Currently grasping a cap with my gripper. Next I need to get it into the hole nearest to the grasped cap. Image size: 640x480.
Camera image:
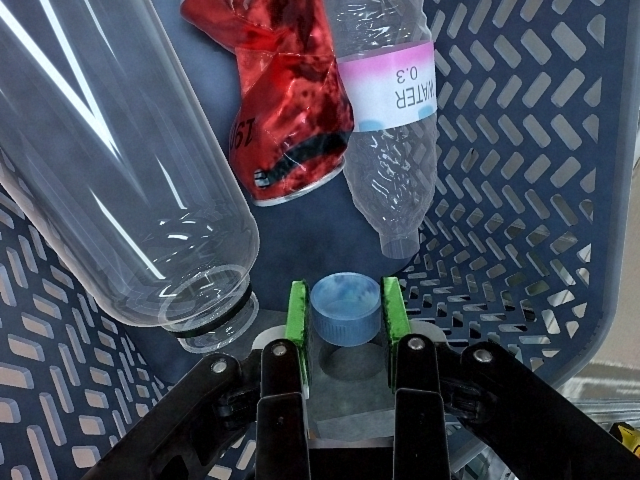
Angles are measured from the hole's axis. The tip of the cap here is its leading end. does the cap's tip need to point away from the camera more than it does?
no
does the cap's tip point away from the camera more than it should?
yes
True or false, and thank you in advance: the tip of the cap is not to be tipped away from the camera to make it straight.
True
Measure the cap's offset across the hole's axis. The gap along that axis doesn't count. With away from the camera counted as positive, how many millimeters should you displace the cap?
2.4 mm
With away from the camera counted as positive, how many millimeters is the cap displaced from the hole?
-2.4 mm
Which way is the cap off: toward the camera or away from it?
Toward the camera, 2.4 mm.
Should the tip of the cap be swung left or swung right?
It should be swung right.
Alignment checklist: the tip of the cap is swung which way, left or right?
left
